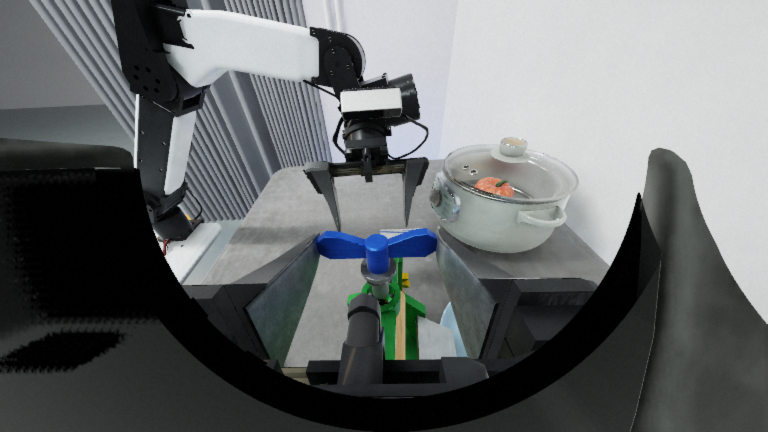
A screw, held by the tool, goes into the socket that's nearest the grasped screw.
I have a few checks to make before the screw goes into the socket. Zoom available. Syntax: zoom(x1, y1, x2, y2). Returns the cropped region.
zoom(310, 250, 410, 350)
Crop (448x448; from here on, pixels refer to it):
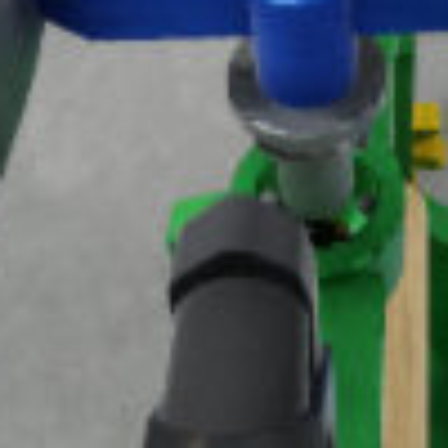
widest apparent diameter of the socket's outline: 119 px
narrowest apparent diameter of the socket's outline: 105 px
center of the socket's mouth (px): [317, 190]
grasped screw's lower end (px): [317, 192]
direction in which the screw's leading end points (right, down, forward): [0.04, 0.80, 0.60]
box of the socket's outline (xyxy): [257, 140, 376, 245]
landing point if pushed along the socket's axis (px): [317, 201]
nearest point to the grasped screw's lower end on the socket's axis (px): [316, 181]
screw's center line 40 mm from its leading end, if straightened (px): [305, 31]
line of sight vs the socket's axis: 33°

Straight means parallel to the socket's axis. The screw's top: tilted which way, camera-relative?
Away from the camera.

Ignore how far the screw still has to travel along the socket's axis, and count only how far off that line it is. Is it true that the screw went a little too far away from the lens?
No
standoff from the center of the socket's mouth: 3 mm
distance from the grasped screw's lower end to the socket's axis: 2 mm
